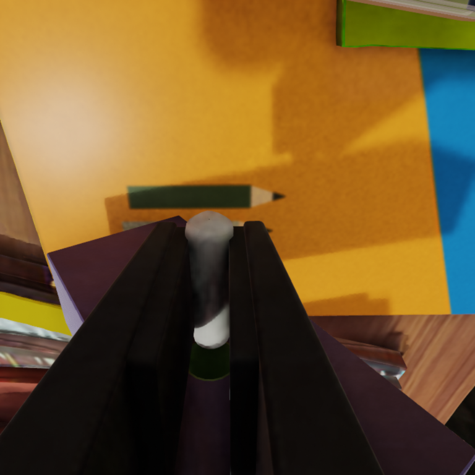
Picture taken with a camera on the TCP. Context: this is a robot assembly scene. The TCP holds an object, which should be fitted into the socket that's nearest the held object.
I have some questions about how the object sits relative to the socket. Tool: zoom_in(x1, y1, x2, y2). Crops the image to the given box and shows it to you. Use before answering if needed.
zoom_in(110, 210, 310, 410)
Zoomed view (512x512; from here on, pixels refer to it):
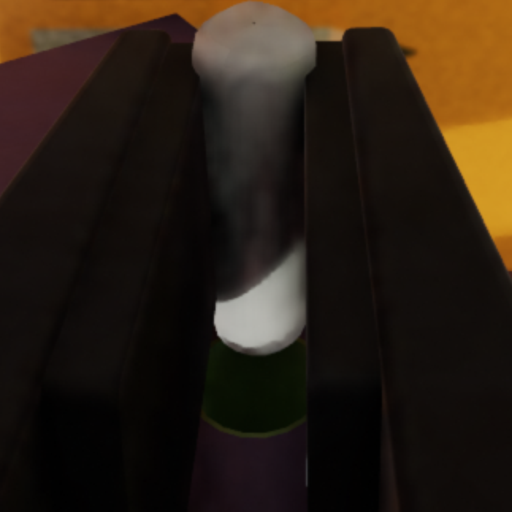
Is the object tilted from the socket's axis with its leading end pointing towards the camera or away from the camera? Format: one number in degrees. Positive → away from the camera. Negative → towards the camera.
1.4
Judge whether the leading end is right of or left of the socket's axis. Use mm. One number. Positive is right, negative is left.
0.3
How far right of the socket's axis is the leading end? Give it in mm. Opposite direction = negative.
0.3
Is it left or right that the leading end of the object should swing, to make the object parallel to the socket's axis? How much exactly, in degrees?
0.4° left
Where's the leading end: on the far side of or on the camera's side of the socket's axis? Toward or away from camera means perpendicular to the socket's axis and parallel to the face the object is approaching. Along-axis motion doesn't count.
Far side
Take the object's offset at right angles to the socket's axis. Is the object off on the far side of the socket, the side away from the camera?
Yes
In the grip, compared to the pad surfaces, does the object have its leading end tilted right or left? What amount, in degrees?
1.0° left
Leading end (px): (260, 329)
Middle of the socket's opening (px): (257, 379)
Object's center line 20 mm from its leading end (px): (257, 153)
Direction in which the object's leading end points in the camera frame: [-0.03, 0.85, 0.53]
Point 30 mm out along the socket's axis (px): (254, 94)
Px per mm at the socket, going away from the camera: 8.9
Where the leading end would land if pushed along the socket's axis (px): (260, 349)
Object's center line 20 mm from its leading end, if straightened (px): (259, 149)
